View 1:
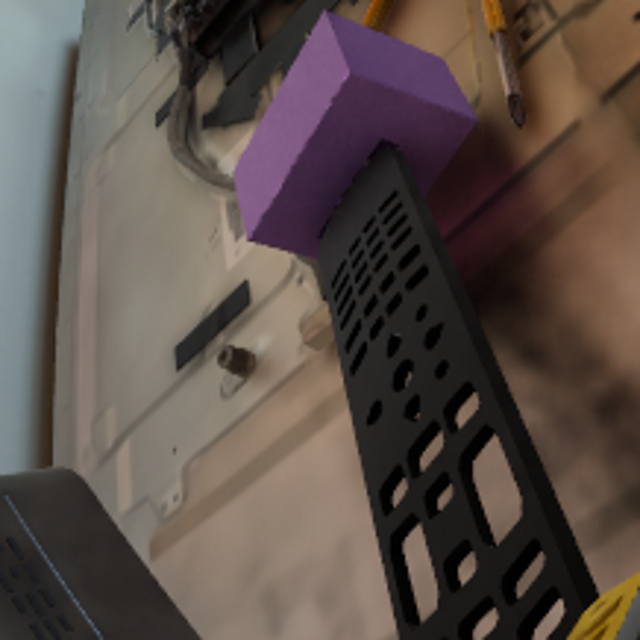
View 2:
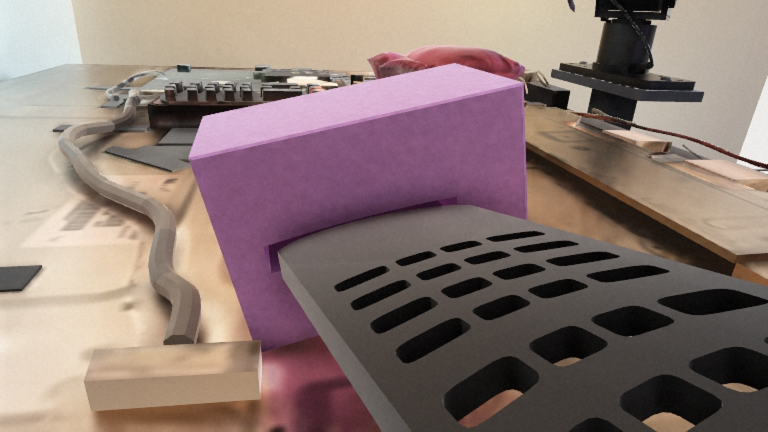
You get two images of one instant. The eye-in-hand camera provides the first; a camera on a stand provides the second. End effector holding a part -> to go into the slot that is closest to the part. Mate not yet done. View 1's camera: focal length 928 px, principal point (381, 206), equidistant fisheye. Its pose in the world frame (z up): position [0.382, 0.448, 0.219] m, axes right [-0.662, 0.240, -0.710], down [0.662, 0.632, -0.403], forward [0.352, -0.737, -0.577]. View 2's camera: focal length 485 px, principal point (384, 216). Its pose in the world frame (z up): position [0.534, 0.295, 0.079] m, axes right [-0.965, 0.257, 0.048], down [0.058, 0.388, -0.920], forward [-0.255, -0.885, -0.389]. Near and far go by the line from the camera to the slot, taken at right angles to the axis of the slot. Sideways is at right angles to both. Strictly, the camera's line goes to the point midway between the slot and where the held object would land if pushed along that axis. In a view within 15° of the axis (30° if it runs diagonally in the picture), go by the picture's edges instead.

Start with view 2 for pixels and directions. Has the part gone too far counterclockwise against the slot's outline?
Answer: No
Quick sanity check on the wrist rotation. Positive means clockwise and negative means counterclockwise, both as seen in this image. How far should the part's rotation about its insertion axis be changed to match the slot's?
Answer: -5°
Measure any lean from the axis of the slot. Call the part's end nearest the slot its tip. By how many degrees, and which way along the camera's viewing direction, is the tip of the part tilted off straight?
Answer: 8° away from the camera
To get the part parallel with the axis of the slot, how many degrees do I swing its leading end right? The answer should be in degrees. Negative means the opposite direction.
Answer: 12
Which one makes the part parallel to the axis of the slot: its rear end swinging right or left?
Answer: left
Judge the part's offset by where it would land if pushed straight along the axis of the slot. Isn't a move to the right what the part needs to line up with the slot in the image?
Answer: No
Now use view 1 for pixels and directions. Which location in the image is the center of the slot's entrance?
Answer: (355, 193)
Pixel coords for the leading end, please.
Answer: (355, 194)
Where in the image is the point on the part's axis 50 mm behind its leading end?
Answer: (376, 261)
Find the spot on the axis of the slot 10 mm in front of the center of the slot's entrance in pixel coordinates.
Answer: (361, 210)
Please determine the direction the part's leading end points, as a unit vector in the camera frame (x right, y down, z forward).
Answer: [-0.16, -0.44, 0.88]
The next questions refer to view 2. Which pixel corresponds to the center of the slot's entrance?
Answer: (365, 232)
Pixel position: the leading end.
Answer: (370, 231)
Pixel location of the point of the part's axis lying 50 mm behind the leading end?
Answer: (484, 294)
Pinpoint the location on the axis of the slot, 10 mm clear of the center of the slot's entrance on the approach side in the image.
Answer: (375, 250)
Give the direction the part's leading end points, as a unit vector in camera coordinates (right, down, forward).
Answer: [-0.38, -0.17, 0.91]
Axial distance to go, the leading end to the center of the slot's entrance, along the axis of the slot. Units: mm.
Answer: 2 mm
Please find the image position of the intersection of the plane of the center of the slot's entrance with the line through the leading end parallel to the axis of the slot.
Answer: (368, 227)
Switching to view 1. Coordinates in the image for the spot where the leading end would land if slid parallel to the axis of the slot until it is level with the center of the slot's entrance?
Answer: (354, 190)
